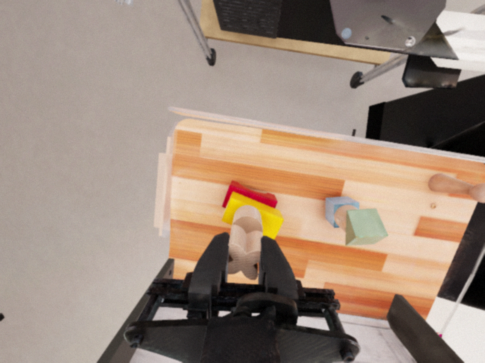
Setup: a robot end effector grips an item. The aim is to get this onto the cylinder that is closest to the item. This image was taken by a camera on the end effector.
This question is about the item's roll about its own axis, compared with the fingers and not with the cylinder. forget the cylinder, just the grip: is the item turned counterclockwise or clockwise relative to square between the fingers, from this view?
clockwise

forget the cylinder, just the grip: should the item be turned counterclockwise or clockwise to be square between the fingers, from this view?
counterclockwise

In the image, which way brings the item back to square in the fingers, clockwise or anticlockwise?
anticlockwise

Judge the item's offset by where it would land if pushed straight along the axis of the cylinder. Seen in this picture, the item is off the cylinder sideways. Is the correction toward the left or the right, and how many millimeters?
Toward the right, 2.1 mm

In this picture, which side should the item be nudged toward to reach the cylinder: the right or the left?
It should be nudged toward the right.

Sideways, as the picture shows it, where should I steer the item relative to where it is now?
Further right

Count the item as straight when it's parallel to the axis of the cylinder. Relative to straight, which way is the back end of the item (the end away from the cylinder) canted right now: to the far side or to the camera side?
Far side

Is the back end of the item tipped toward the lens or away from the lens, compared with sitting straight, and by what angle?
Away from the lens, 5°
